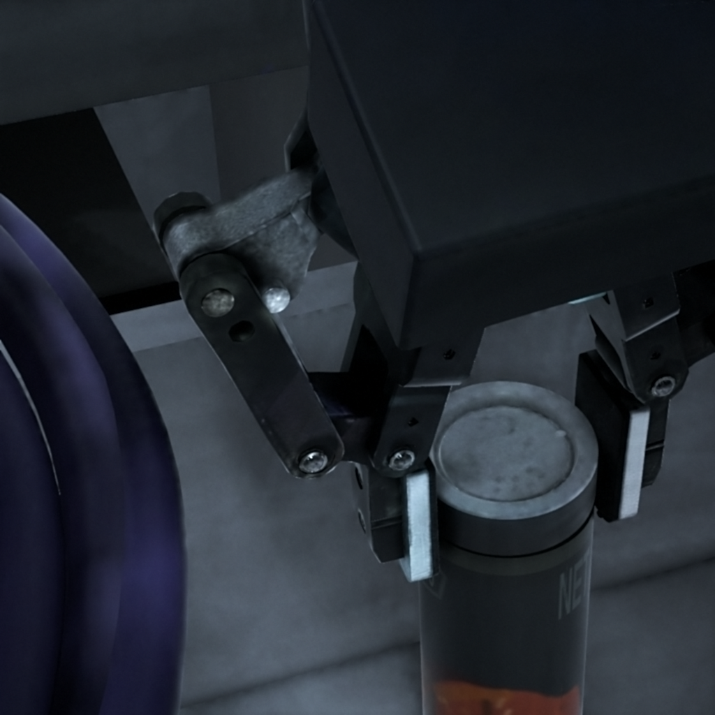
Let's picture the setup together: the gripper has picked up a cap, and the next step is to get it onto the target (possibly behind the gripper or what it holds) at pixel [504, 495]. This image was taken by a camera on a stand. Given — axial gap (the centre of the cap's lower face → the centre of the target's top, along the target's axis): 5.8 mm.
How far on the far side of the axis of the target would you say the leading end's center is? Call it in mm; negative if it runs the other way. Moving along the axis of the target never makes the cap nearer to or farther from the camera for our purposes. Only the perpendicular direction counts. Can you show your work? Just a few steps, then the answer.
Leading end at [503, 484], target at [504, 495]
Gap along the axis ≈ 5.8 mm
Pushed straight on, it lands at [503, 504]
Its miss has a component of 8.6 px closer to the camera
Scale that way ≈ 2.98 px/mm
Offset = 8.6 / 2.98 = 2.9 mm
Answer: -2.9
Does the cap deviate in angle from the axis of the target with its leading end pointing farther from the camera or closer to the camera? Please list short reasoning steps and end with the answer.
If it were straight, the cap would be seen about 48° from end-on
It's seen about 42° from end-on
Its top leans 48 - 42 = 6° closer to the camera, so its leading end points farther from the camera
Answer: farther
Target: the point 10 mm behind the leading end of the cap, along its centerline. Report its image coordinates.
[504, 454]
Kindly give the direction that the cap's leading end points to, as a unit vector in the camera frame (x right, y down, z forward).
[0.05, 0.72, 0.69]
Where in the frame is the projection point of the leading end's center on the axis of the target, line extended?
[505, 476]
